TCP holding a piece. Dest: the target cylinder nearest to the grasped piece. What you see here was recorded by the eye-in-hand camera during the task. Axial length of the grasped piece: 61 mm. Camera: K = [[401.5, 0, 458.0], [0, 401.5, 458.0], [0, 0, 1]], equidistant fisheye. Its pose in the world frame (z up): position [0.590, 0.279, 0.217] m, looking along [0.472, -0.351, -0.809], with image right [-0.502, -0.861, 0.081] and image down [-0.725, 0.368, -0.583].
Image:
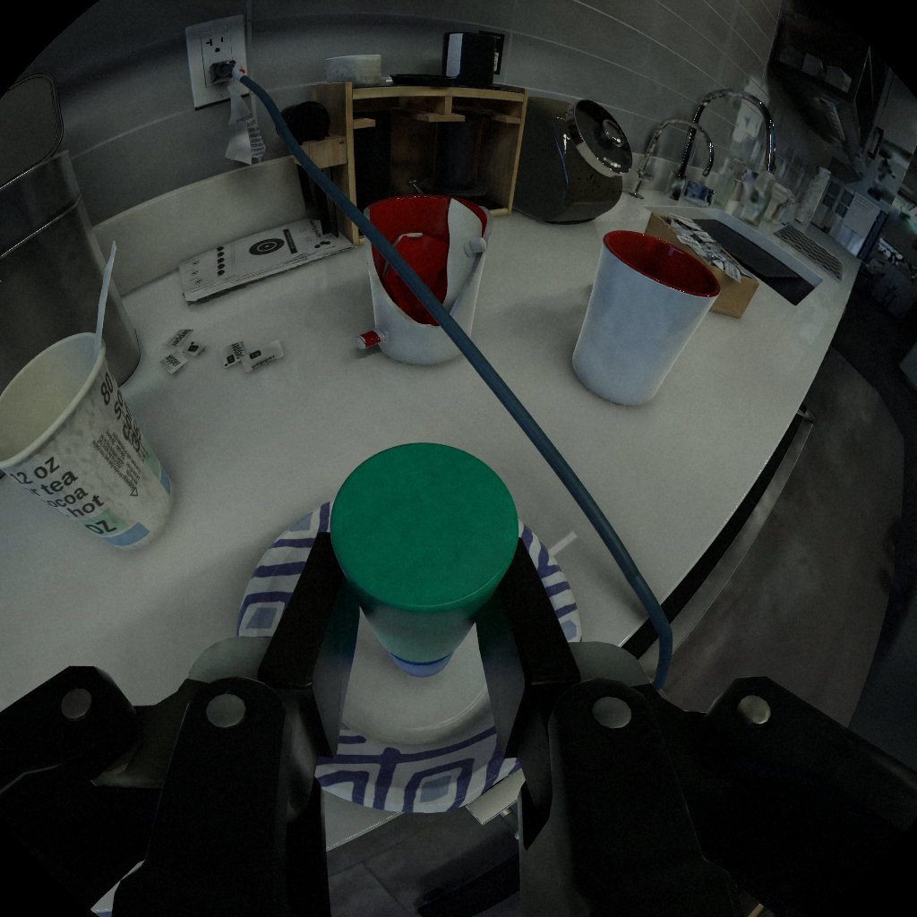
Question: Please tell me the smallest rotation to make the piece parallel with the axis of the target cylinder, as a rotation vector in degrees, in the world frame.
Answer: [-1, 0, 0]
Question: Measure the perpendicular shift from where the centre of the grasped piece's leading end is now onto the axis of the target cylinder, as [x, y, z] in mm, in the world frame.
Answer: [2.4, -1.1, 0.0]
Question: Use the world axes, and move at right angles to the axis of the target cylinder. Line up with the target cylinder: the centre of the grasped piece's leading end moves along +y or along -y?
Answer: -y
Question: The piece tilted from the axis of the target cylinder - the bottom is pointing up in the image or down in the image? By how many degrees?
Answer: 0°
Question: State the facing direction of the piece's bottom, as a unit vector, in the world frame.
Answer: [0.01, 0.01, -1.00]
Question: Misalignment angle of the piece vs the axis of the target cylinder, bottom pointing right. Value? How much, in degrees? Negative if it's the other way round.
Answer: -1
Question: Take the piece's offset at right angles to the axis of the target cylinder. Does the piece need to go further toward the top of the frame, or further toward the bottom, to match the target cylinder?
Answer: Further toward the top
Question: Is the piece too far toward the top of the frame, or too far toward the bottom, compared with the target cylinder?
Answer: Too far toward the bottom
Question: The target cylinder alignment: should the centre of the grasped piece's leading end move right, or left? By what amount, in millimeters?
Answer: 0 mm
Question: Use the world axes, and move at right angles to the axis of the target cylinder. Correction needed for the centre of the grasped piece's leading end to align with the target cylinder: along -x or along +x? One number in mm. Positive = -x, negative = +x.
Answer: -2
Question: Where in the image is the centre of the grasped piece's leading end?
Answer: (420, 614)
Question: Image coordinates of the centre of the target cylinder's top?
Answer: (420, 624)
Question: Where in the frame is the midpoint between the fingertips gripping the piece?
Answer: (422, 579)
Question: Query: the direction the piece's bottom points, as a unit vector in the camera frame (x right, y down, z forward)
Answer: [-0.10, 0.58, 0.81]
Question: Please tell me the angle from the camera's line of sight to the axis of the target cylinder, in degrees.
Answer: 12°
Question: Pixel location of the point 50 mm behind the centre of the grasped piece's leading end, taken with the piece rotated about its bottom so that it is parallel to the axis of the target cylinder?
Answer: (419, 545)
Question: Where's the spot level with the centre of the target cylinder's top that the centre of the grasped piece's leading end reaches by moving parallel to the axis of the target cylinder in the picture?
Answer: (421, 631)
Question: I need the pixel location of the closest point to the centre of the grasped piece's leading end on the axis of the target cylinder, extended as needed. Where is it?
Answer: (420, 605)
